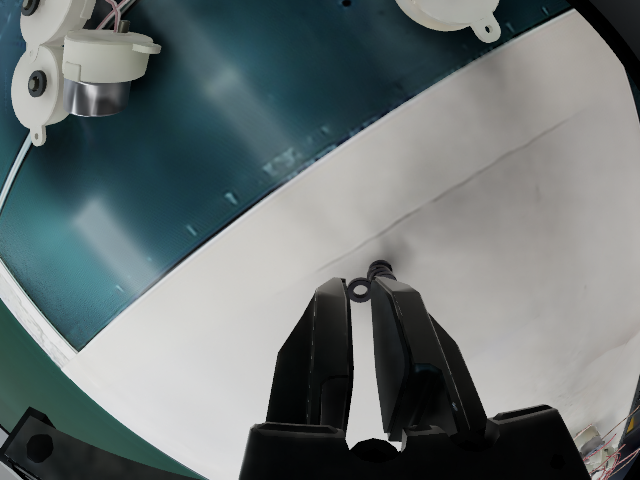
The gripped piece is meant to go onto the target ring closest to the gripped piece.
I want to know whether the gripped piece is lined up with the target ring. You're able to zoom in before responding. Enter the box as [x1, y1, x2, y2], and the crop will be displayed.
[290, 210, 440, 360]
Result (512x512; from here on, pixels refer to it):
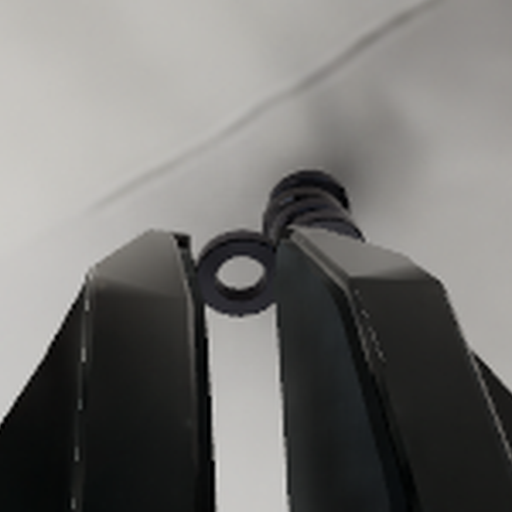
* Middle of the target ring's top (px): (324, 256)
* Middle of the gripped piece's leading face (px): (240, 268)
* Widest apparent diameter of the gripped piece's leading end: 93 px
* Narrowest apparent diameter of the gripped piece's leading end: 78 px
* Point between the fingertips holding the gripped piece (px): (241, 250)
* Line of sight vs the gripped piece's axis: 32°
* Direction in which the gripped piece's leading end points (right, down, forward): [0.04, -0.40, 0.92]

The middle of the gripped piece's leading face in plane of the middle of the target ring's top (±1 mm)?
No
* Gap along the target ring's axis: 5.4 mm
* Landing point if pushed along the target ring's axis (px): (236, 240)

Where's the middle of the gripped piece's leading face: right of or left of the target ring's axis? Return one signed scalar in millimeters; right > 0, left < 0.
-8.9

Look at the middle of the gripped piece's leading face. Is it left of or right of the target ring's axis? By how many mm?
8.9 mm left

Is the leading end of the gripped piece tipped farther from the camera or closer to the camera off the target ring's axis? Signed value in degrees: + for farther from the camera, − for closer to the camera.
+1

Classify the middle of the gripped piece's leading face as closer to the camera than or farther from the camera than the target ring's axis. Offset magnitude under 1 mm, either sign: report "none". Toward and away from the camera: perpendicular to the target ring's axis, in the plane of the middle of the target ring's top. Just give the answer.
Closer

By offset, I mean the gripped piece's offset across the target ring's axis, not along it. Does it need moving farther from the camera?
Yes.
